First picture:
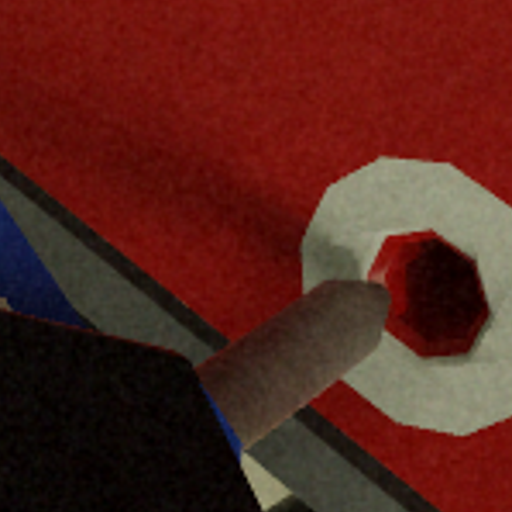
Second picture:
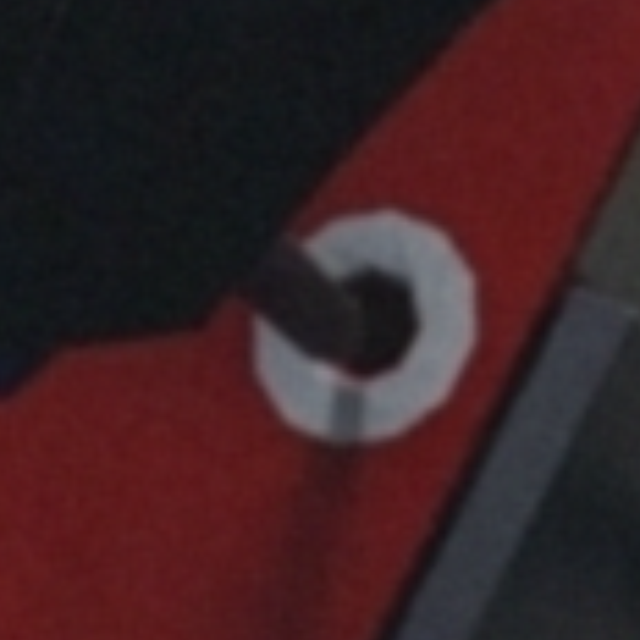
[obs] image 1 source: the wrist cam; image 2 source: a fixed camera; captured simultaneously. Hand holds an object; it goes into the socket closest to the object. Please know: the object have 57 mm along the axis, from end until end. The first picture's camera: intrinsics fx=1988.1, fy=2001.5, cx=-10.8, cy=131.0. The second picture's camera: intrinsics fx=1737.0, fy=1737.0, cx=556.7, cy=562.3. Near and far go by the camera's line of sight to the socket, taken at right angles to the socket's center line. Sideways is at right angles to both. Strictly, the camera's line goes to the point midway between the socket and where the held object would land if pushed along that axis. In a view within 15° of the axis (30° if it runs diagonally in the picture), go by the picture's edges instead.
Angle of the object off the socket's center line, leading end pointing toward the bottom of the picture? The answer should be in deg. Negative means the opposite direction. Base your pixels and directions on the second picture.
3.4
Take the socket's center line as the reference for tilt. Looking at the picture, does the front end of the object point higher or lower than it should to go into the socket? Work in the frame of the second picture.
lower
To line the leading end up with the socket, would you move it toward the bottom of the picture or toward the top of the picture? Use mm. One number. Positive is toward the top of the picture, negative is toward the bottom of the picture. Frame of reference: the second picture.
2.1
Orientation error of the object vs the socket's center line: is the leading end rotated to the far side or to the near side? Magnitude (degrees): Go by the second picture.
far side, 0.2°
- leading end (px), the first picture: (378, 295)
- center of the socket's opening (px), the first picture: (422, 297)
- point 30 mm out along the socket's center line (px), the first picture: (170, 446)
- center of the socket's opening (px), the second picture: (363, 326)
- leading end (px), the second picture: (352, 350)
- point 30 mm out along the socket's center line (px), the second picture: (183, 182)
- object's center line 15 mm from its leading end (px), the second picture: (277, 278)
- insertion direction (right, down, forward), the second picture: [0.30, 0.20, 0.93]
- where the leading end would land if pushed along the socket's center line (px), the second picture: (360, 356)
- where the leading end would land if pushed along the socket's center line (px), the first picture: (390, 288)
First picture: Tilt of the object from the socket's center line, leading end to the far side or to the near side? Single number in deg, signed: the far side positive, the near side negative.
0.7
